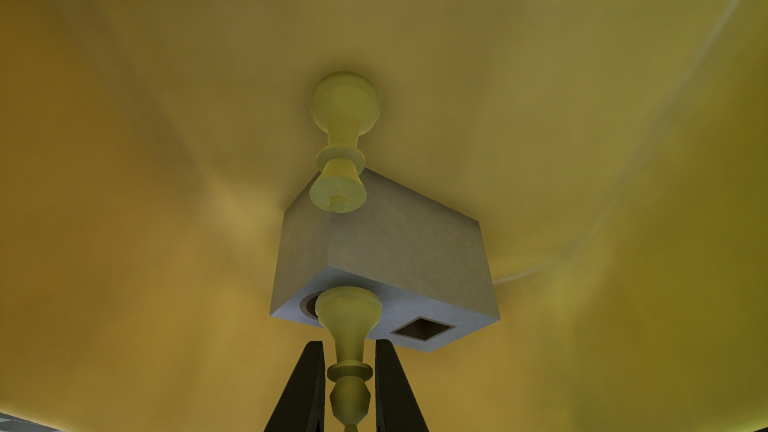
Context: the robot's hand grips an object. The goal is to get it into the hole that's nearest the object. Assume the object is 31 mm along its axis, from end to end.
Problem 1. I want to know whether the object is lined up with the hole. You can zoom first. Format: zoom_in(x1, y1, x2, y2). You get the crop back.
zoom_in(190, 132, 490, 432)
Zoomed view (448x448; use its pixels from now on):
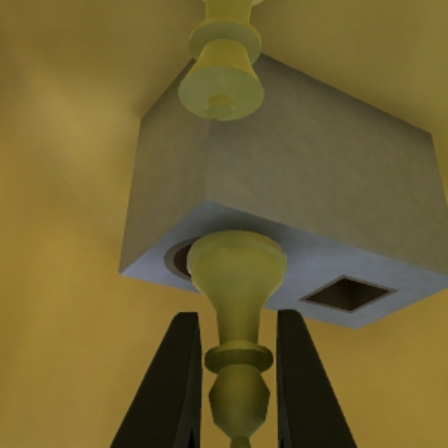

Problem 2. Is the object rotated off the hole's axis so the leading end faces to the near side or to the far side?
Far side

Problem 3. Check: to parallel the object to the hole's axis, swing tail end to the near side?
No

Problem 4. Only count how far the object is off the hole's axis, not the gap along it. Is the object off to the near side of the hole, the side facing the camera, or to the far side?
near

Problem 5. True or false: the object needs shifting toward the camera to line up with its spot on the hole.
False

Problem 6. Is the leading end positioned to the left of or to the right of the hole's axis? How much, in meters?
0.0021 m right

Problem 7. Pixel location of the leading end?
[237, 257]

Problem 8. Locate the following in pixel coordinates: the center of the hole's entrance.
[225, 263]

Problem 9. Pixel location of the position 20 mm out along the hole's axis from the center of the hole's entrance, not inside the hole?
[221, 378]

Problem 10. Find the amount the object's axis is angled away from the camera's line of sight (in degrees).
57.3

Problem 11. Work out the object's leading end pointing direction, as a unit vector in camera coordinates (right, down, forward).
[-0.05, -0.71, 0.71]

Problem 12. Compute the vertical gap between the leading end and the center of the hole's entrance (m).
0.0027

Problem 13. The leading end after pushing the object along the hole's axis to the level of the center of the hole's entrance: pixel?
[237, 242]

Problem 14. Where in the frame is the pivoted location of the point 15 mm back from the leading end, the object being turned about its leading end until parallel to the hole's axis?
[235, 347]

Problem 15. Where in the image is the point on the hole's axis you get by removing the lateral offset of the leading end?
[224, 277]
